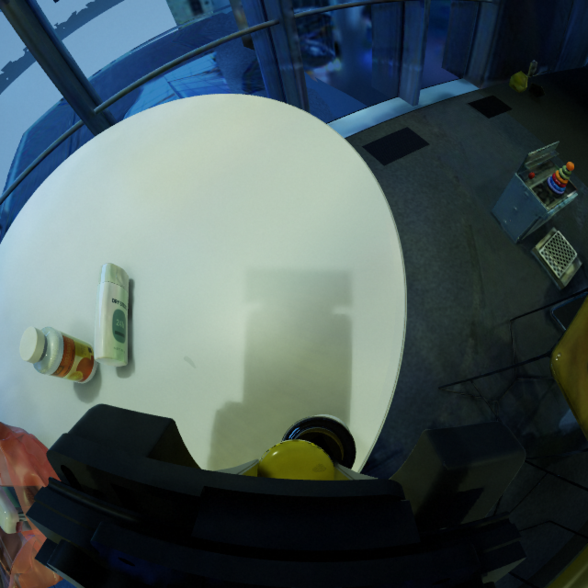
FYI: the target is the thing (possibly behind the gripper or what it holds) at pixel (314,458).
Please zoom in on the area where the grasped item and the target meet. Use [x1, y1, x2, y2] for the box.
[210, 370, 370, 530]
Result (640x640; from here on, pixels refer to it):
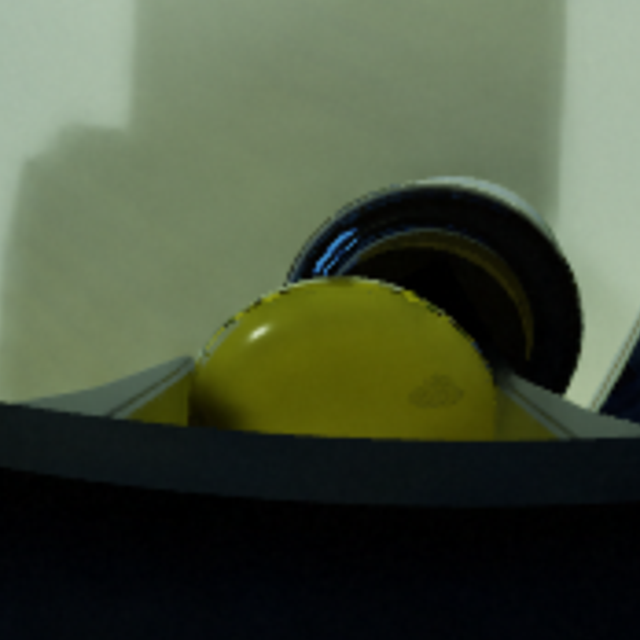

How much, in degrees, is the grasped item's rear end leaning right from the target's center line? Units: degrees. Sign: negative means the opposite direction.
+8

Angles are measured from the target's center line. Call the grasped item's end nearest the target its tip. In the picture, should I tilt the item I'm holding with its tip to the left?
No

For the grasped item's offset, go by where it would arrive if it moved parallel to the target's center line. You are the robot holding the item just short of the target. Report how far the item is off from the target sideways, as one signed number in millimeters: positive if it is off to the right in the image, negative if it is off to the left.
-9.0 mm

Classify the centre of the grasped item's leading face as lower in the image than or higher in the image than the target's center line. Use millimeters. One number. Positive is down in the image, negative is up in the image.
+7.6

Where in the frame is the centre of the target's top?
[415, 352]

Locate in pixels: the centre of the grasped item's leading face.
[341, 417]

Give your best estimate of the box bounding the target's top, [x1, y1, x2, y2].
[305, 246, 527, 455]

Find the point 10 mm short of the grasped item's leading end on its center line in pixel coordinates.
[340, 432]

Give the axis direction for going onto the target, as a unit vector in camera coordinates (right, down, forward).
[0.15, 0.38, 0.91]

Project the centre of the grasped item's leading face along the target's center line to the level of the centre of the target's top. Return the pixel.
[352, 401]

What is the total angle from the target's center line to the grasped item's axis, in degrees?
8 degrees
